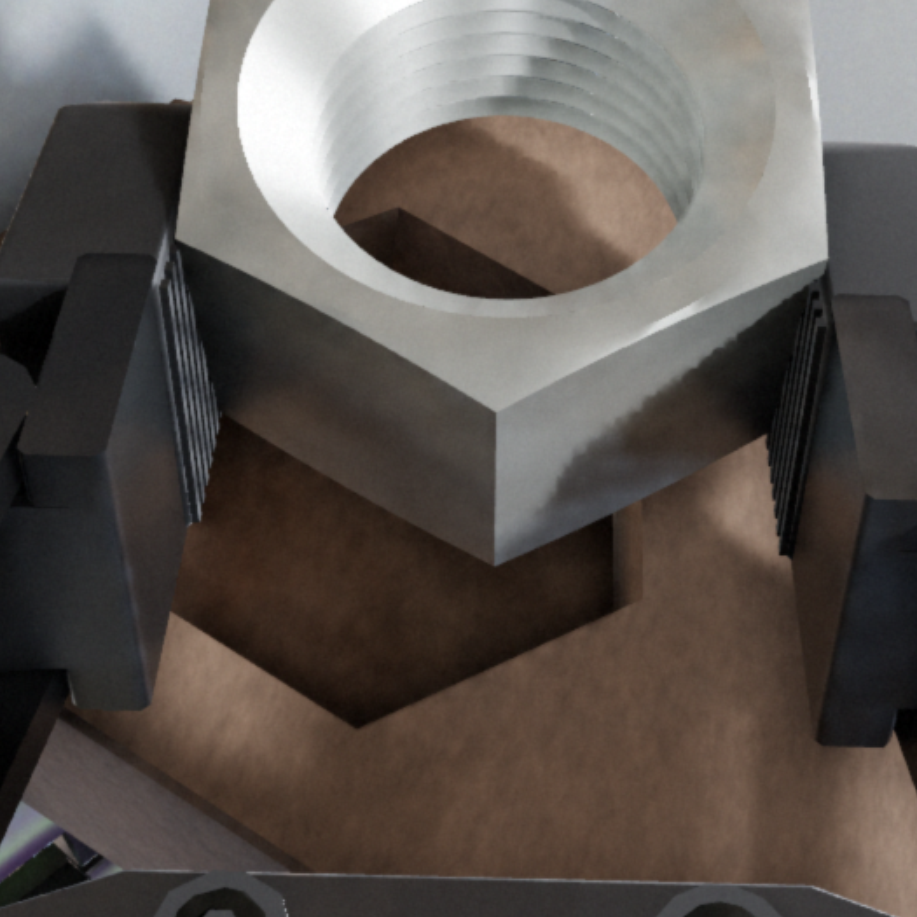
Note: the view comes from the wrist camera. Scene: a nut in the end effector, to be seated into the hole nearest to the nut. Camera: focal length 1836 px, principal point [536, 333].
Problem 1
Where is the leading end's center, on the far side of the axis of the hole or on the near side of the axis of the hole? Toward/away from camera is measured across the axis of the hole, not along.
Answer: Far side

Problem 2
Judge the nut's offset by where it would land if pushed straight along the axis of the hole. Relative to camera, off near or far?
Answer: Far

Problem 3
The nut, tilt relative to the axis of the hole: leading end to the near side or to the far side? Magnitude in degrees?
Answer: Far side, 4.1 degrees

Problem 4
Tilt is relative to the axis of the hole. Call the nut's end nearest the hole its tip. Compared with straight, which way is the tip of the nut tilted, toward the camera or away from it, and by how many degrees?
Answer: Away from the camera, 4.1°

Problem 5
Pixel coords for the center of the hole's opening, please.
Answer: [379, 442]

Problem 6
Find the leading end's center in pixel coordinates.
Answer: [504, 289]

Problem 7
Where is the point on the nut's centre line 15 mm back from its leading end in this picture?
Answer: [506, 138]

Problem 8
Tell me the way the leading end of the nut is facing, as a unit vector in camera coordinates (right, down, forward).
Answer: [-0.02, 0.53, 0.85]

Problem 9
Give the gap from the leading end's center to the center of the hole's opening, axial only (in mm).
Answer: 9.2 mm

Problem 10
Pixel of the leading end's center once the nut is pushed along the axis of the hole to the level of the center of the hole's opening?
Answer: [488, 373]

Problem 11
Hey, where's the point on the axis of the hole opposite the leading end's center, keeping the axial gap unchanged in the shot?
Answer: [388, 360]

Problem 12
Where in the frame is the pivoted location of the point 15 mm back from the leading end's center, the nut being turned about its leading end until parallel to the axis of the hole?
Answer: [534, 126]
